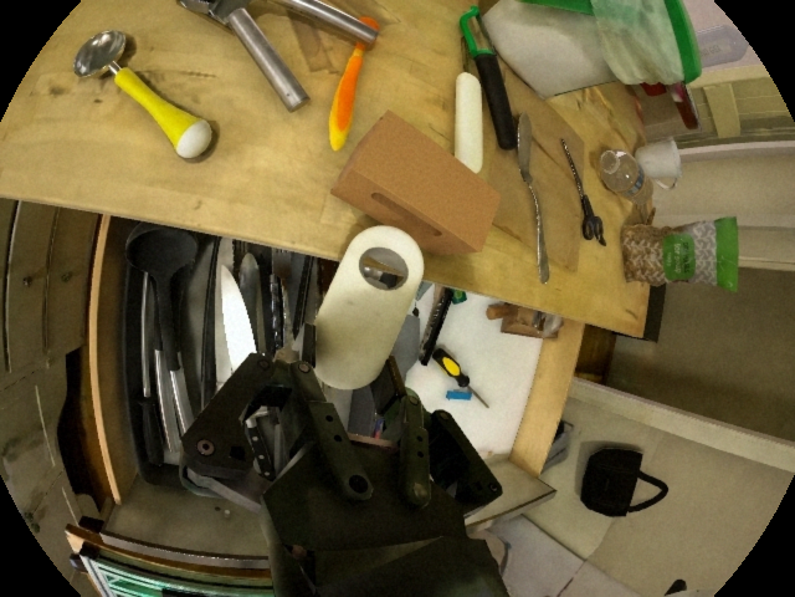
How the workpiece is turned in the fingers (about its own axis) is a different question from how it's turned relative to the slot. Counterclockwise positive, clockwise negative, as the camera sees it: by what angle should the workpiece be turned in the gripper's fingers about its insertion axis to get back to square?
-13°
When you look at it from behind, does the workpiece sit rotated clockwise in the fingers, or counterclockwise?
counterclockwise
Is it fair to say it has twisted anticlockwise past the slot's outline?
Yes
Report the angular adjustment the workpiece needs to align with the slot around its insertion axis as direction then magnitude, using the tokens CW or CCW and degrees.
CW 14
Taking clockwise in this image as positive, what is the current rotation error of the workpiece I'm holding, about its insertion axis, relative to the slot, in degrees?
-14°
